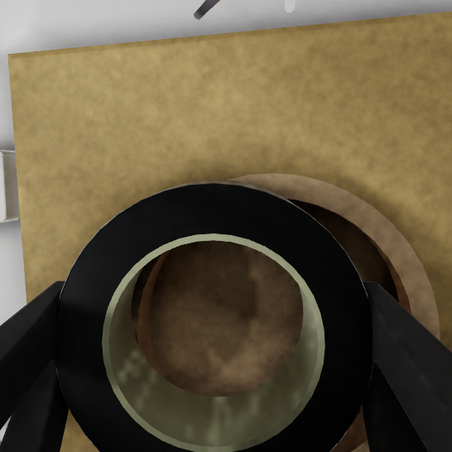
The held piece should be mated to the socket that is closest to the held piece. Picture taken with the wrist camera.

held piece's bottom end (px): (216, 312)
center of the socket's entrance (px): (272, 335)
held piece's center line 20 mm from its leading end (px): (213, 342)
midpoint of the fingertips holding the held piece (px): (215, 304)
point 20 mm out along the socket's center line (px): (270, 368)
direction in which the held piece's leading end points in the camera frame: [0.02, -0.05, 1.00]
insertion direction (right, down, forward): [0.10, -0.03, 0.99]
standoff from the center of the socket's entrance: 2 mm
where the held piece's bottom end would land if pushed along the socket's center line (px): (218, 309)
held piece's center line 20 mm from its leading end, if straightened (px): (204, 340)
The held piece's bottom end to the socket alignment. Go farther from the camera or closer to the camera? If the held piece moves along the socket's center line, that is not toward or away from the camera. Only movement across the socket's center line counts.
farther
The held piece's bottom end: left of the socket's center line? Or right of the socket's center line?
left
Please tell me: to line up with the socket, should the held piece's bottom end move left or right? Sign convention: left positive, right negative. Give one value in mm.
-13
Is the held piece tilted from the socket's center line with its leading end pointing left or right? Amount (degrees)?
left, 5 deg
